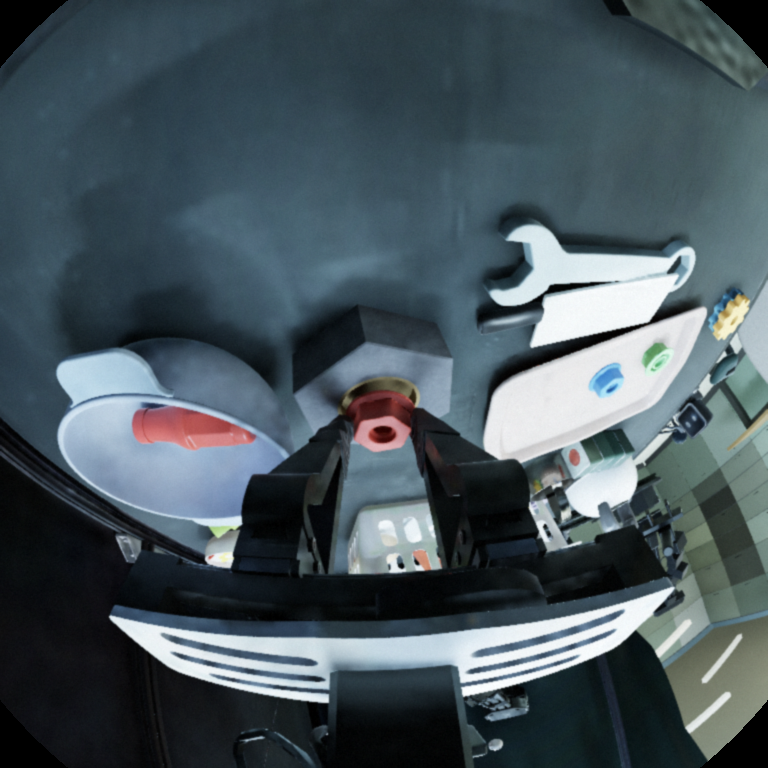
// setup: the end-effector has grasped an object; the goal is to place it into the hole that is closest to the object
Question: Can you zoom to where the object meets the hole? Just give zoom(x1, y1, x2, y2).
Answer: zoom(310, 340, 450, 480)
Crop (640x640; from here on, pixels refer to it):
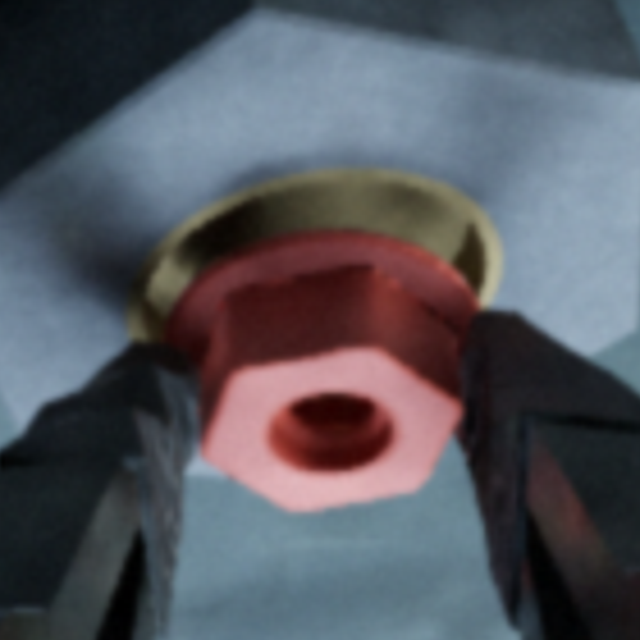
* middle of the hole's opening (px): (316, 298)
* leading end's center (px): (324, 342)
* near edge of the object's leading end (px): (300, 225)
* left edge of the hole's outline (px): (146, 336)
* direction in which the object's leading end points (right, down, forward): [-0.05, -0.67, 0.74]
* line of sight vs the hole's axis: 53.8°
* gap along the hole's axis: 6 mm
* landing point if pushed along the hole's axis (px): (314, 299)
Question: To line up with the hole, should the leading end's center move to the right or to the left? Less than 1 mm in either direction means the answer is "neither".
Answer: neither
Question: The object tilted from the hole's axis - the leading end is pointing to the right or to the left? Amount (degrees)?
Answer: right, 6.9°
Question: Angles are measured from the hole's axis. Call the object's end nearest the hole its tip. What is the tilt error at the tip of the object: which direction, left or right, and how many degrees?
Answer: Right, 6.9°
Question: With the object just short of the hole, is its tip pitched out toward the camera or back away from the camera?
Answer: Back away from the camera
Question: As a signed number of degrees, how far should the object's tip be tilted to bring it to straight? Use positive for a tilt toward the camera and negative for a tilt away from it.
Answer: +8.6°
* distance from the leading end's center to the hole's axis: 0 mm
